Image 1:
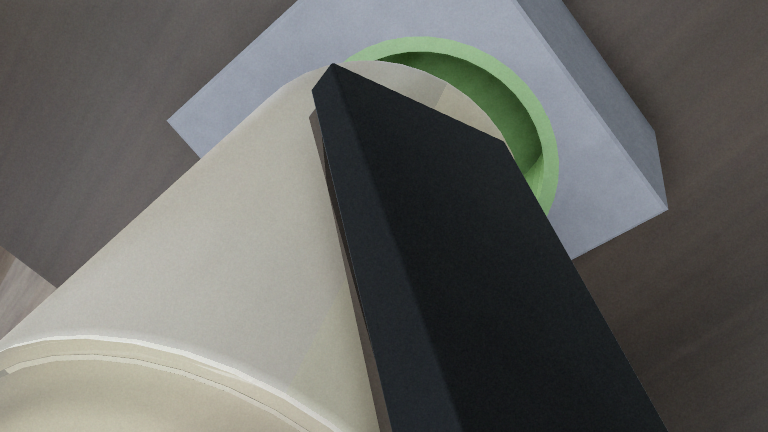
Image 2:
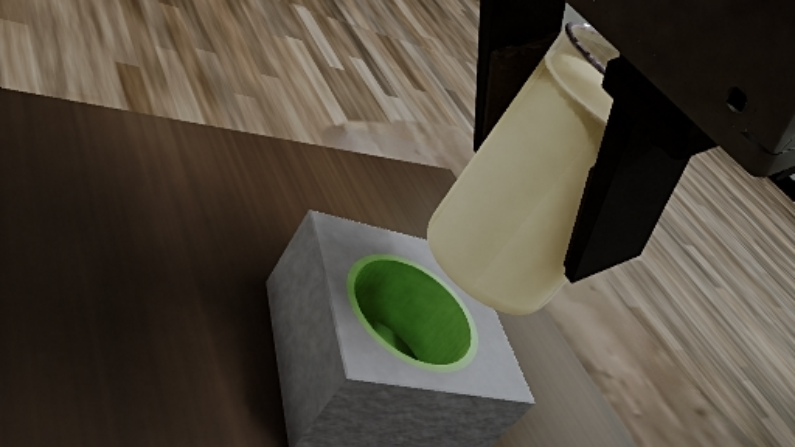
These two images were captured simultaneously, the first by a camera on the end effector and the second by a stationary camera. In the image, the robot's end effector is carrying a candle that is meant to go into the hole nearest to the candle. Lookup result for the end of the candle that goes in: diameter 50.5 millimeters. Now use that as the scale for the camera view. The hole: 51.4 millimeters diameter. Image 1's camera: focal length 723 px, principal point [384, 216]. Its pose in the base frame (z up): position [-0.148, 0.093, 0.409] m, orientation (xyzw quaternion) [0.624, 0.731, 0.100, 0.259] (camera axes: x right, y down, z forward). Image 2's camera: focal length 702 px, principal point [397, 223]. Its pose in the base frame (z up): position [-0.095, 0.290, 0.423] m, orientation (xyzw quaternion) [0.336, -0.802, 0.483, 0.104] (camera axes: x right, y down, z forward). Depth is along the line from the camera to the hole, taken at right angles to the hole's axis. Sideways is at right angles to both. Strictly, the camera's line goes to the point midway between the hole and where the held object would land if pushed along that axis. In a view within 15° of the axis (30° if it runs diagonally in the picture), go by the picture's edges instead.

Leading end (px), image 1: [381, 195]
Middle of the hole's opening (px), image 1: [425, 166]
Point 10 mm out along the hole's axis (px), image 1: [415, 185]
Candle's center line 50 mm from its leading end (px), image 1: [275, 390]
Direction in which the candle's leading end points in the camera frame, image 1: [0.24, -0.48, 0.84]
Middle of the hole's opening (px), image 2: [414, 309]
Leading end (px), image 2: [485, 263]
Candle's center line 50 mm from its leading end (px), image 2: [569, 157]
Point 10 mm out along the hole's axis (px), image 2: [427, 292]
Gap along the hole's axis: 34.3 mm
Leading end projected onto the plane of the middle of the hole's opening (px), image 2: [435, 323]
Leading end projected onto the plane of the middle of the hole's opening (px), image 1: [421, 124]

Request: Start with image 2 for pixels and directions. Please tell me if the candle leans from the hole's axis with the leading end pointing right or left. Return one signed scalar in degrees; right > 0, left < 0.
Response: 0.7

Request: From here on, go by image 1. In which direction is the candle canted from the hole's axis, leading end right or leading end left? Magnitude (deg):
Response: Left, 0.8 degrees
